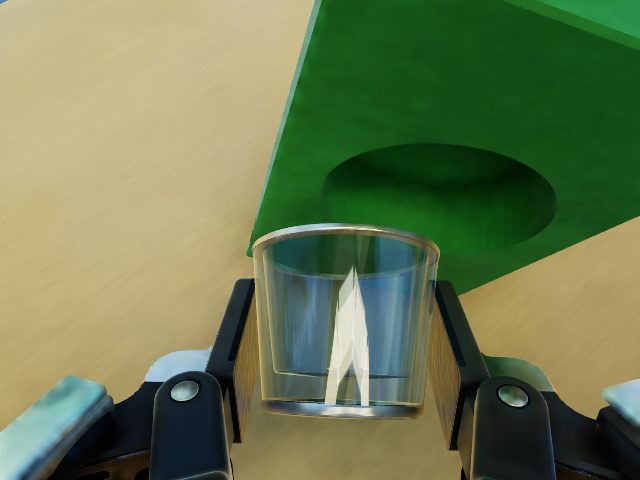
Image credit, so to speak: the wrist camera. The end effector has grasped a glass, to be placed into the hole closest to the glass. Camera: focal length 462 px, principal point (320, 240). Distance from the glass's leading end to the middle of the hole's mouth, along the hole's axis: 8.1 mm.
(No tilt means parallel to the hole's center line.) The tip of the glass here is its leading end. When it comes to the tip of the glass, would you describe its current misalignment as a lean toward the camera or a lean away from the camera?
Toward

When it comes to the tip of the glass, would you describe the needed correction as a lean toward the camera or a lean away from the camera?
Away

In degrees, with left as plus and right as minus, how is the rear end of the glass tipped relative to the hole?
-7.5°

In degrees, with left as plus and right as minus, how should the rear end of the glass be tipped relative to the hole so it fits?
+7.5°

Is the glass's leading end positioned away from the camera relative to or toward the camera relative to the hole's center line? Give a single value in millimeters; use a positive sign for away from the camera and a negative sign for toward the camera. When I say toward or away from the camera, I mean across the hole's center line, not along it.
15.1

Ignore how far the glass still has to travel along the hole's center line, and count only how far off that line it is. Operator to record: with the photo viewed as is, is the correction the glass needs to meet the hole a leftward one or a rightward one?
Rightward

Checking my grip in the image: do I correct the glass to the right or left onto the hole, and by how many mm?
Right, 20.1 mm
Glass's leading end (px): (344, 253)
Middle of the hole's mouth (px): (431, 210)
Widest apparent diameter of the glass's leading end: 187 px
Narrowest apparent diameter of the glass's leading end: 53 px
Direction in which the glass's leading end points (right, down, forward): [0.03, -0.95, 0.30]
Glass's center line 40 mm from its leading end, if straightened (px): (319, 410)
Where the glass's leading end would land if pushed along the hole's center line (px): (349, 226)
